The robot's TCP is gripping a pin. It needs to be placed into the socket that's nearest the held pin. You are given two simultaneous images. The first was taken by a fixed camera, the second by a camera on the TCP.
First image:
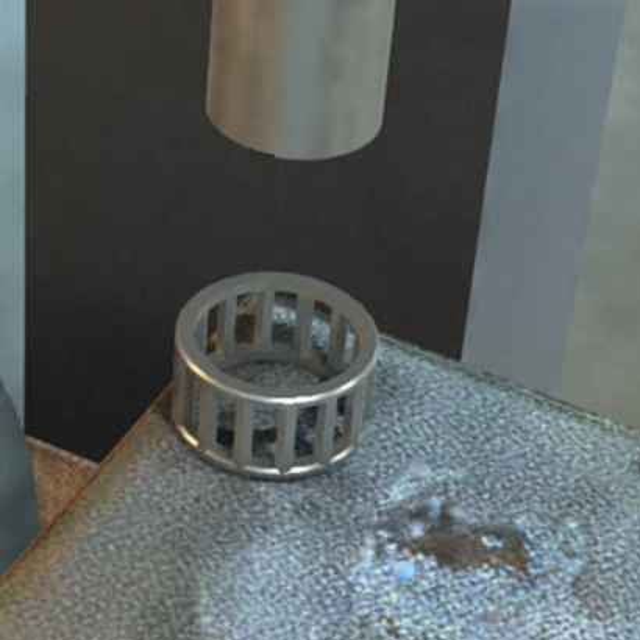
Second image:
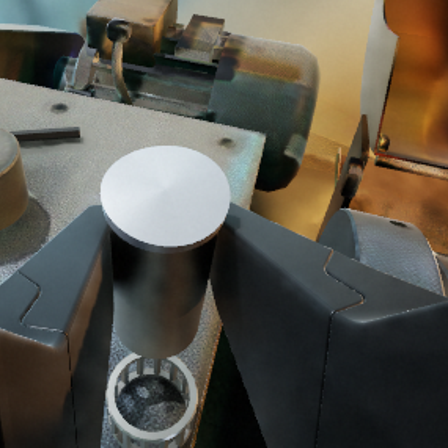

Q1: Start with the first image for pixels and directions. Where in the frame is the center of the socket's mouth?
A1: (278, 333)

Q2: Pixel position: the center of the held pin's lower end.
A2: (294, 116)

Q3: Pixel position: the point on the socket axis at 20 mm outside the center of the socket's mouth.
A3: (289, 202)

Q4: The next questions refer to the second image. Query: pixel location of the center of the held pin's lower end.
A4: (155, 317)

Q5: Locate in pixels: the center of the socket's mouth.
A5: (151, 391)

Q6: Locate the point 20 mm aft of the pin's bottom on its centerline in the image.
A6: (159, 271)

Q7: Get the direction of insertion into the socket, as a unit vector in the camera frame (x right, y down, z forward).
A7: [-0.02, 0.75, 0.66]

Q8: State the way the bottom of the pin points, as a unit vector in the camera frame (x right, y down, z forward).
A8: [-0.02, 0.70, 0.72]

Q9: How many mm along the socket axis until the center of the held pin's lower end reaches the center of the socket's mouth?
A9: 34 mm

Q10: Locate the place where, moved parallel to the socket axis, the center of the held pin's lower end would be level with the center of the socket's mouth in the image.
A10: (151, 383)

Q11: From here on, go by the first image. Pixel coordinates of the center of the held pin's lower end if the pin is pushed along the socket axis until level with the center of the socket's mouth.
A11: (275, 345)

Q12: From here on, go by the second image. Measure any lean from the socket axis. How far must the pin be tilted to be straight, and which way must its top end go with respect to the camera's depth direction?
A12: 4 degrees, top end away from the camera

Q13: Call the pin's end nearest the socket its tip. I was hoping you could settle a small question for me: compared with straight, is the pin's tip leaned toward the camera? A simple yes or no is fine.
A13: No

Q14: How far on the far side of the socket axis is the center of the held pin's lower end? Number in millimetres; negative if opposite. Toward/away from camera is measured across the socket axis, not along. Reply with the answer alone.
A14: +2

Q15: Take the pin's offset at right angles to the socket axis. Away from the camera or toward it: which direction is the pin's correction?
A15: Toward the camera.
